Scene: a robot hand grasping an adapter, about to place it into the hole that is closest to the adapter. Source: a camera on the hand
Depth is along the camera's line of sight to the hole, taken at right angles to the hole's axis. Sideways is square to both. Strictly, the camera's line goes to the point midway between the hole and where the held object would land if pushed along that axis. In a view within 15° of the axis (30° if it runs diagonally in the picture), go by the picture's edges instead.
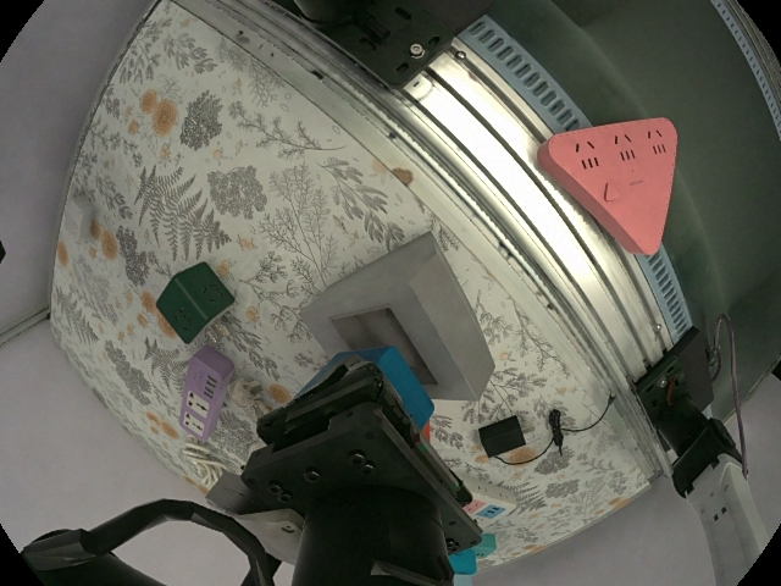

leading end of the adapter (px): (387, 377)
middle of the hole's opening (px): (382, 351)
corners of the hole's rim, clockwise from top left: (331, 320), (389, 307), (439, 385), (377, 383)
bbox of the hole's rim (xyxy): [331, 307, 439, 385]
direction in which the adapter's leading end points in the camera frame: [0.53, -0.53, 0.67]
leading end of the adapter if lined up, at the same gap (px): (377, 357)
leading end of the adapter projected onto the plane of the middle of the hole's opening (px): (391, 372)

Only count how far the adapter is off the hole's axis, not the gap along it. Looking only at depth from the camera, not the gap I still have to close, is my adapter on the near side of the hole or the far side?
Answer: It's on the far side.

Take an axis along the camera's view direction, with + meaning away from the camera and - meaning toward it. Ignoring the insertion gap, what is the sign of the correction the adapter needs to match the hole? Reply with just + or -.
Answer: -

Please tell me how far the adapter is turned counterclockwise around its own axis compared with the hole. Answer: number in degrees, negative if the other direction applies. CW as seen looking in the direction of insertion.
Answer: 1

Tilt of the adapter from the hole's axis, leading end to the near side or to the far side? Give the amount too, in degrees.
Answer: far side, 1 degree

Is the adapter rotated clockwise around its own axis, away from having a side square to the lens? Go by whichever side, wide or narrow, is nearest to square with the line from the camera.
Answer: yes
